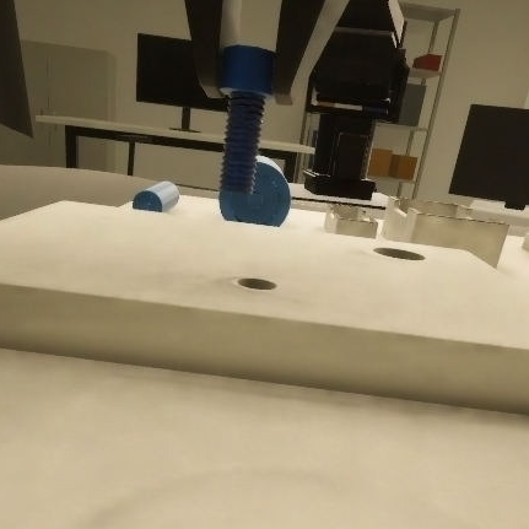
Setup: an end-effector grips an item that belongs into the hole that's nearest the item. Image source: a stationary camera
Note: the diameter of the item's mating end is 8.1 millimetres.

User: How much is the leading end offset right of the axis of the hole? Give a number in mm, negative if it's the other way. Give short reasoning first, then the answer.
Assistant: Leading end at (235, 192), hole at (256, 283)
Gap along the axis ≈ 18.3 mm
Pushed straight in, it lands at (227, 271)
Its miss has a component of 30.5 px left
Scale that way ≈ 4.26 px/mm
Offset = 30.5 / 4.26 = 7.2 mm
Final answer: -7.2
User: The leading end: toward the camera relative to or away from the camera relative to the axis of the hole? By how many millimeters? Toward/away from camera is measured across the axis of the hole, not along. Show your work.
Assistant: Leading end at (235, 192), hole at (256, 283)
Gap along the axis ≈ 18.3 mm
Pushed straight in, it lands at (227, 271)
Its miss has a component of 8.8 px away from the camera
Scale that way ≈ 1.08 px/mm
Offset = 8.8 / 1.08 = 8.1 mm
Final answer: 8.1 mm away
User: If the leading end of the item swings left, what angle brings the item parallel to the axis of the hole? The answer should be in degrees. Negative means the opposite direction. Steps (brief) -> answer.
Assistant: Leading end at (235, 192)
20 mm back along its center line: (247, 95)
If it were straight, that would be at (245, 93)
The difference has a component of 2.2 px right
At about 4.68 px/mm, that's 2.2 / 4.68 = 0.5 mm
Its top leans asin(0.5 / 20) = 1° that way, so its leading end points left
Final answer: -1
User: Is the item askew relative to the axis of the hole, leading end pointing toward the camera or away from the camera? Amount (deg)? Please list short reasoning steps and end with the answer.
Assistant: If it were straight, the item would be seen about 84° from end-on
It's seen about 90° from end-on
Its top leans 90 - 84 = 6° away from the camera, so its leading end points toward the camera
Final answer: 6 degrees toward
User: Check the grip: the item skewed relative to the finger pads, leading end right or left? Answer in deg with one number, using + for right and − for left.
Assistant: -1
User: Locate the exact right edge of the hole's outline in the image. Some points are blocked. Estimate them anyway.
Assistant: (276, 285)
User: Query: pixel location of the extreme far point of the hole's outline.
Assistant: (257, 278)
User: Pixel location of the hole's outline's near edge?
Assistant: (256, 288)
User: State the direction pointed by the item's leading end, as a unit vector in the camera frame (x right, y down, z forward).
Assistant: [-0.14, 0.94, 0.32]
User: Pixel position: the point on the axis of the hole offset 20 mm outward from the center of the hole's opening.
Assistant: (268, 192)
